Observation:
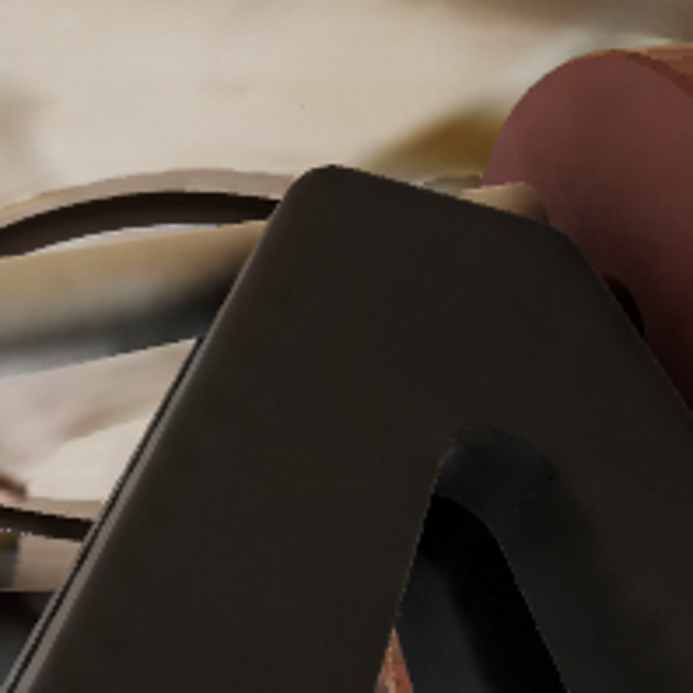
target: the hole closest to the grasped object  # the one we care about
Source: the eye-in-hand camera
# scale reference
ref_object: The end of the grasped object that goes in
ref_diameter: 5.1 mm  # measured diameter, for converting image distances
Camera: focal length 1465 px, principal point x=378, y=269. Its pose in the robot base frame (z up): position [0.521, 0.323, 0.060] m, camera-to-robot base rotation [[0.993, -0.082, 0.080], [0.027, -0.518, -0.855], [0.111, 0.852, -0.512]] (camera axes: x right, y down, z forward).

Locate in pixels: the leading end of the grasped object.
x=526, y=223
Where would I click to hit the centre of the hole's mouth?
x=609, y=332
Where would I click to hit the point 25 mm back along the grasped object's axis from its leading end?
x=45, y=311
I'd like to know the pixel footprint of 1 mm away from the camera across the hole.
11.3
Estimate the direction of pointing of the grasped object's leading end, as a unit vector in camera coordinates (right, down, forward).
[0.89, -0.17, 0.43]
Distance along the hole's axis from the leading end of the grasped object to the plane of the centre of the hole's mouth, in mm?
2.1 mm
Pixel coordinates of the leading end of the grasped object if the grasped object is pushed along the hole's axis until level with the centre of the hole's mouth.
x=560, y=218
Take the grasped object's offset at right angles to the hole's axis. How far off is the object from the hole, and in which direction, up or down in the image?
6.1 mm up
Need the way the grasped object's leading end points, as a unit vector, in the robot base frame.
[0.93, -0.25, -0.26]
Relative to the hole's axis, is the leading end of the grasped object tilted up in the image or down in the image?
up
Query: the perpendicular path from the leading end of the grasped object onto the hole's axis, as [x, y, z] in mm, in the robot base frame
[1.4, -0.7, 6.5]
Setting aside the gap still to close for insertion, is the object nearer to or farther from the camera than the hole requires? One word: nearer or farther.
farther
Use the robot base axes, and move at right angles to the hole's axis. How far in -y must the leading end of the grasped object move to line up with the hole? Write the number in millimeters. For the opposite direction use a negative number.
0.7
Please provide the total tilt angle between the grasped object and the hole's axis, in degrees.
2°
